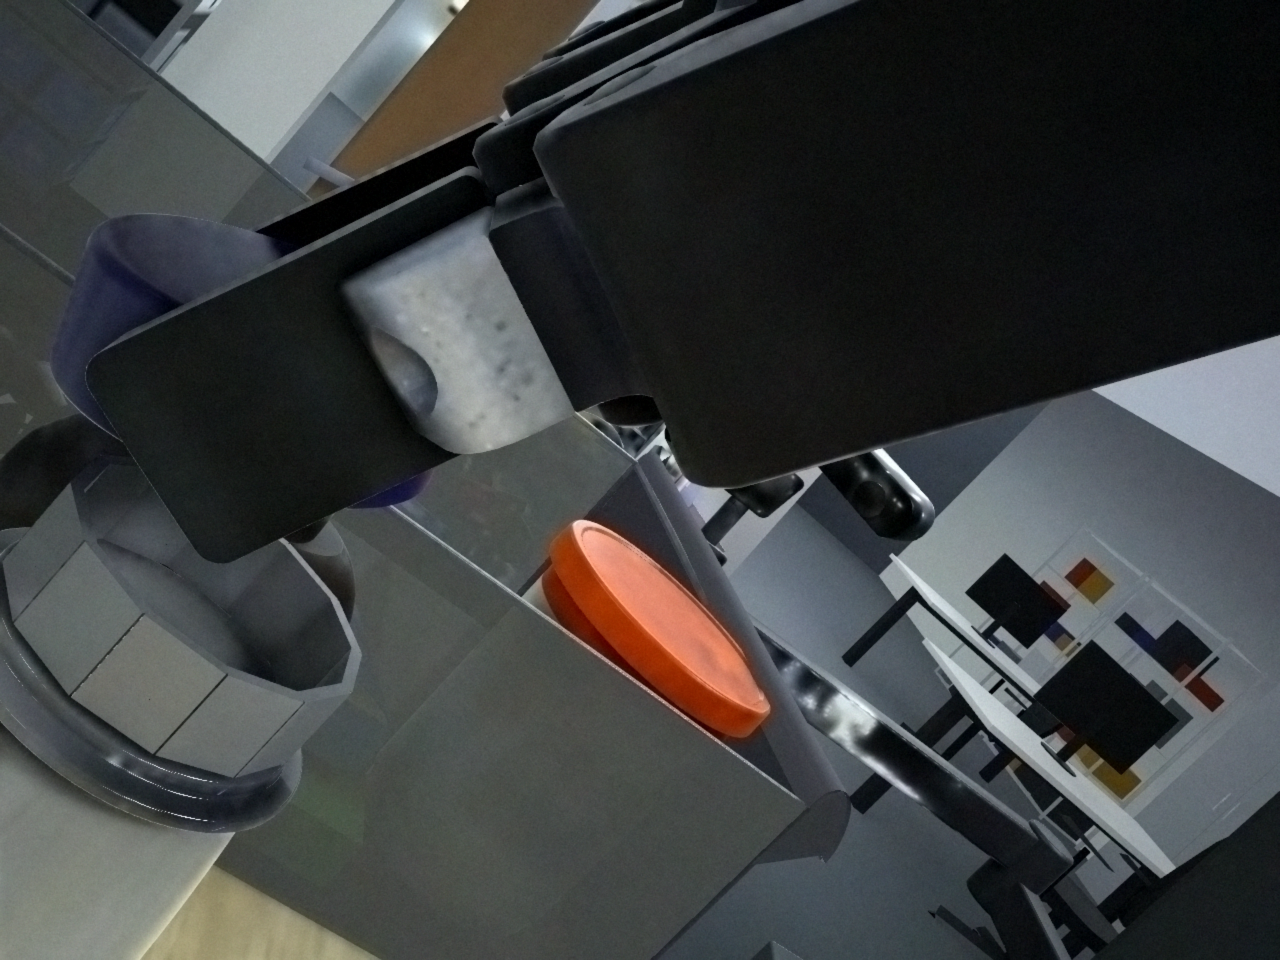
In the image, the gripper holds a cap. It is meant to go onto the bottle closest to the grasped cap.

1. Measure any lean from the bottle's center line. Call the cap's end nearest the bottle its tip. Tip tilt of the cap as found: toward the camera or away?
As found, the tip is tilted 5° away from the camera.
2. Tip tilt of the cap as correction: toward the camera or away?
As correction, the tip should be tilted 5° toward the camera.
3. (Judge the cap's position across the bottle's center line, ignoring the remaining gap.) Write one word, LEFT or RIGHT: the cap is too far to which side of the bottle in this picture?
LEFT
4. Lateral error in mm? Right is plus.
-9 mm
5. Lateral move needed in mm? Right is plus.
9 mm
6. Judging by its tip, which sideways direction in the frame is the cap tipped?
Right
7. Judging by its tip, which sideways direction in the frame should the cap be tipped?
Left
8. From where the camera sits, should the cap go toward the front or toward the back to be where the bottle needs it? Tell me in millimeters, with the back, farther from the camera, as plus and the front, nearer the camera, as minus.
-12 mm
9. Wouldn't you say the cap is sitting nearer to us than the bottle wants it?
No
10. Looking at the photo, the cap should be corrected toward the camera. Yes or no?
Yes
